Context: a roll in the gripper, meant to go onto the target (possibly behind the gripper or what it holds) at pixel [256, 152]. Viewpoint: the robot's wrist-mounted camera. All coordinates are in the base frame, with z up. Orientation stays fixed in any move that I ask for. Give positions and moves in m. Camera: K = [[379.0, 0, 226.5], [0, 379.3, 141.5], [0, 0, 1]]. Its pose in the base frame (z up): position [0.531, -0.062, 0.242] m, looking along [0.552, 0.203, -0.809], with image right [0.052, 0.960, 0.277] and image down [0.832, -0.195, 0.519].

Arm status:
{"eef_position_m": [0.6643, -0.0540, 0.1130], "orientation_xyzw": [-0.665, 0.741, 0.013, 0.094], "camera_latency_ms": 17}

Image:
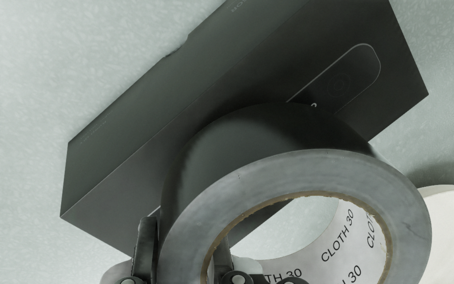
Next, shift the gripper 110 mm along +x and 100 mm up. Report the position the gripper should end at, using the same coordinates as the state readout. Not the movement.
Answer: [0.7743, -0.0540, 0.2130]
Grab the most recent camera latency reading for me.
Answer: 17 ms
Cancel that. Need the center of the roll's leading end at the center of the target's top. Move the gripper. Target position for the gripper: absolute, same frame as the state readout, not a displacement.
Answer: [0.6475, -0.0525, 0.0871]
